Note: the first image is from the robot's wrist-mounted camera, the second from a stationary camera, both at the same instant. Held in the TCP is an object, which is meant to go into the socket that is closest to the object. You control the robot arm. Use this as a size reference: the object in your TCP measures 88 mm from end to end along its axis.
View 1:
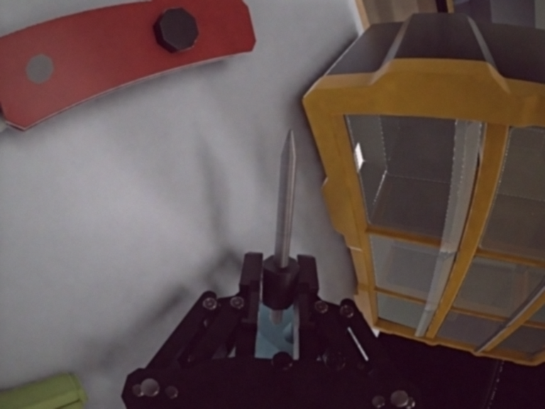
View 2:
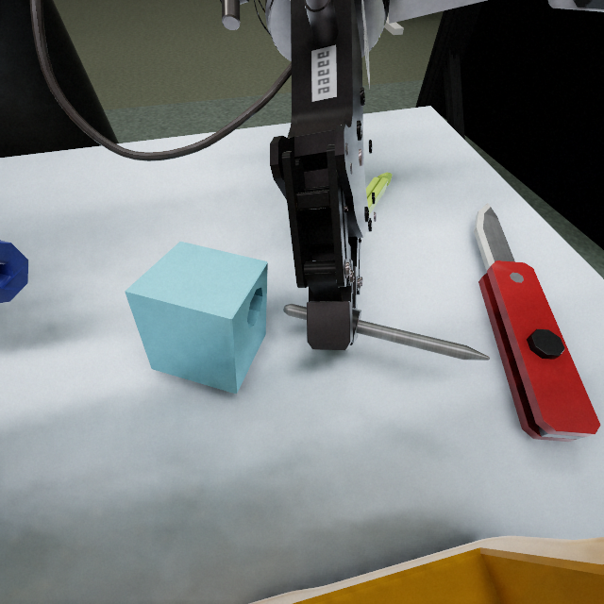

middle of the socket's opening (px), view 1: (301, 332)
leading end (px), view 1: (275, 322)
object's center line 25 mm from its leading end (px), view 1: (279, 282)
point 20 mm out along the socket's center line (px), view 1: (300, 303)
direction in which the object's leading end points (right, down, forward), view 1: [-0.05, 0.93, 0.37]
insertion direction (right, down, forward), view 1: [0.08, 0.93, 0.35]
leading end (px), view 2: (284, 308)
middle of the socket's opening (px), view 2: (255, 307)
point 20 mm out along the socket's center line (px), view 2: (299, 318)
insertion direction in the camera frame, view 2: [-0.96, -0.24, 0.13]
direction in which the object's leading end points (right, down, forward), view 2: [-0.94, -0.22, 0.27]
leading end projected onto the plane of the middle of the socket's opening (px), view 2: (263, 303)
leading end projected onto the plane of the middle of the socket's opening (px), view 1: (277, 336)
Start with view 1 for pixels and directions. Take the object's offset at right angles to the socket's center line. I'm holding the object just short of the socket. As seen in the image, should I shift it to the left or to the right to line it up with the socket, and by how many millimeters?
To the right, 12.0 mm
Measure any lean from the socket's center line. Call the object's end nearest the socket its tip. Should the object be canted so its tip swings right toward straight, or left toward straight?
Right
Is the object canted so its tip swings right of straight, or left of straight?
Left
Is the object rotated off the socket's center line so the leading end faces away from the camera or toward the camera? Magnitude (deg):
1° away
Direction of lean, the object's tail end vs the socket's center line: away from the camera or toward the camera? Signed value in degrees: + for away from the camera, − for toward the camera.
-1
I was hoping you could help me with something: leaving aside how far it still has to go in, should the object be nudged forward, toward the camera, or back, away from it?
back
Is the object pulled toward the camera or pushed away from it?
pulled
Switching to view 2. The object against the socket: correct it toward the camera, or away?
toward the camera
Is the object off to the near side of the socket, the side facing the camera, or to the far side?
far
